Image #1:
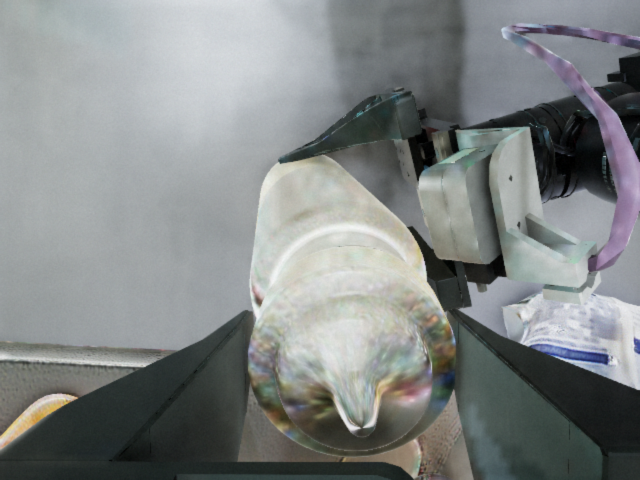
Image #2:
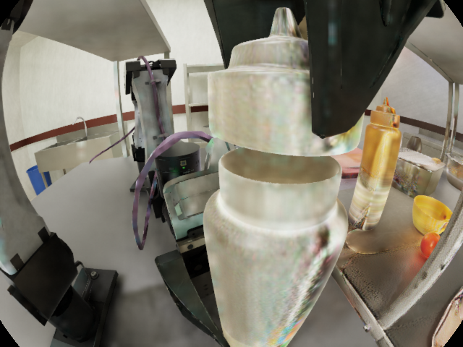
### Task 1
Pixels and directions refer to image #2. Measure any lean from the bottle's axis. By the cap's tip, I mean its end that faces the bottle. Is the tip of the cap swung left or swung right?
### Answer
It's swung left.
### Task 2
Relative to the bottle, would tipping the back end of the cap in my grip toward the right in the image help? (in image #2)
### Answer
No
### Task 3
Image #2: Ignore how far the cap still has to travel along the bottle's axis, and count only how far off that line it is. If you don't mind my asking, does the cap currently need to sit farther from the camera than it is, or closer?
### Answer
farther
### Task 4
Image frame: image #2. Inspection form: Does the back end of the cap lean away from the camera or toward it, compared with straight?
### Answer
The back end leans 7.2° toward the camera.
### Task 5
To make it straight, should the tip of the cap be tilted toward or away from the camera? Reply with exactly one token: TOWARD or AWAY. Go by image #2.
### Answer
TOWARD
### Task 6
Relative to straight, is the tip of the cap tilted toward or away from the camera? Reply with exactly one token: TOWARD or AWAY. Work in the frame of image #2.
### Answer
AWAY
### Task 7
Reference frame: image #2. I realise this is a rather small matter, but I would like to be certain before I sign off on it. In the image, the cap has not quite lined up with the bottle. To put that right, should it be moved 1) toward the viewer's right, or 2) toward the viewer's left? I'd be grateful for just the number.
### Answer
2
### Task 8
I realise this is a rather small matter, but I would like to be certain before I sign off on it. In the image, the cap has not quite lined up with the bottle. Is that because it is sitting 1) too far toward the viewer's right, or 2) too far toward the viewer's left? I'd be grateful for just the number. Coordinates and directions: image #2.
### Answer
1
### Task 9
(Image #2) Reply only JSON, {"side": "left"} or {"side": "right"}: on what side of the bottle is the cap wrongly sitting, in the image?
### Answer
{"side": "right"}
